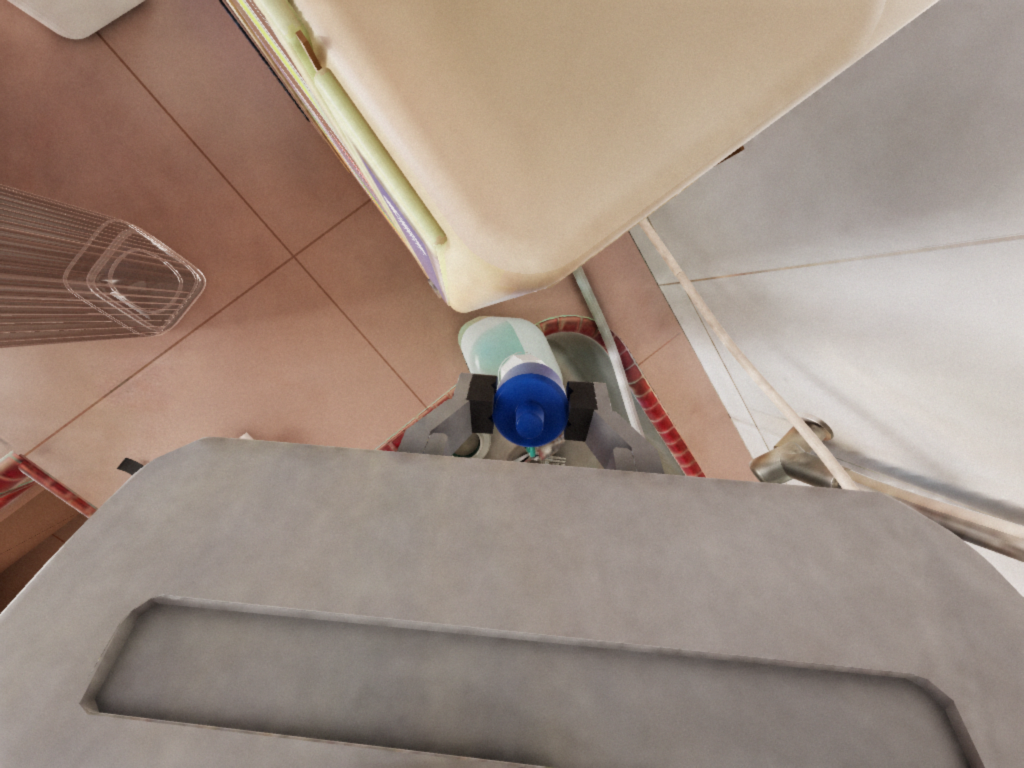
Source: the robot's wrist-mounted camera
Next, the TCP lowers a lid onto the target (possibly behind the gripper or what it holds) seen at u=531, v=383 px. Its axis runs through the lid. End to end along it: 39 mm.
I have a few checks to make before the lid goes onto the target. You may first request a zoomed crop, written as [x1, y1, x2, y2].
[450, 310, 610, 470]
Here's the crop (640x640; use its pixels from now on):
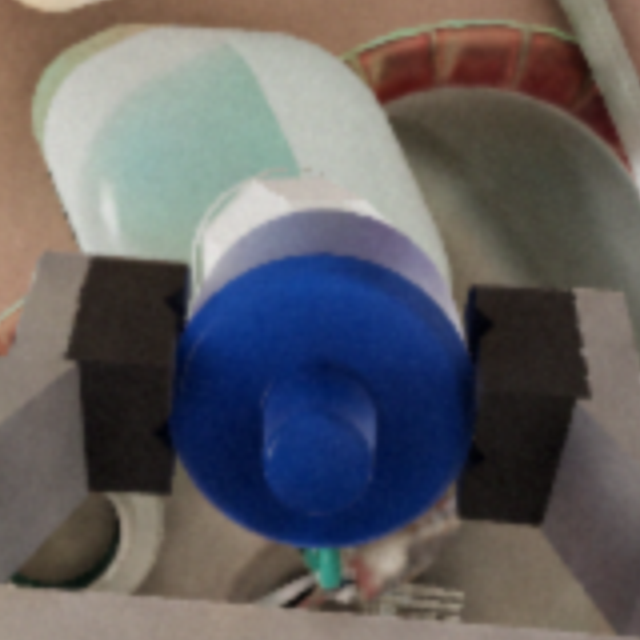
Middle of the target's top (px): (327, 295)
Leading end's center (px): (324, 337)
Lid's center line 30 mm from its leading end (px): (319, 432)
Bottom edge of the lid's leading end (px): (322, 461)
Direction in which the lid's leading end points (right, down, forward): [0.07, -0.25, 0.97]
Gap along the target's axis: 7.0 mm
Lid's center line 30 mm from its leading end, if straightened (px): (407, 415)
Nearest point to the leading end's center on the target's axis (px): (342, 308)
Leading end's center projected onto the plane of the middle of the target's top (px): (309, 323)
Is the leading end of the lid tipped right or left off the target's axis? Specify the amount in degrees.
Right, 15 deg
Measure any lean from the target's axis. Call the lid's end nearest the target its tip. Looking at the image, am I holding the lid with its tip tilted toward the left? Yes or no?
No
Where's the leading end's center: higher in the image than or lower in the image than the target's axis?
Lower
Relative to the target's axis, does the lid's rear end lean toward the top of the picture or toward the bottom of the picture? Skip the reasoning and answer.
Down
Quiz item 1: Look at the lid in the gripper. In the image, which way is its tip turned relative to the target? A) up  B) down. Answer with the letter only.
A
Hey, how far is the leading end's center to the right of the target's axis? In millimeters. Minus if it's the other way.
-2.1
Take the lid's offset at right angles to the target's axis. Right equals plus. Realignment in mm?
2.1 mm
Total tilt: 15 deg
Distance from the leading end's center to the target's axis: 3.7 mm
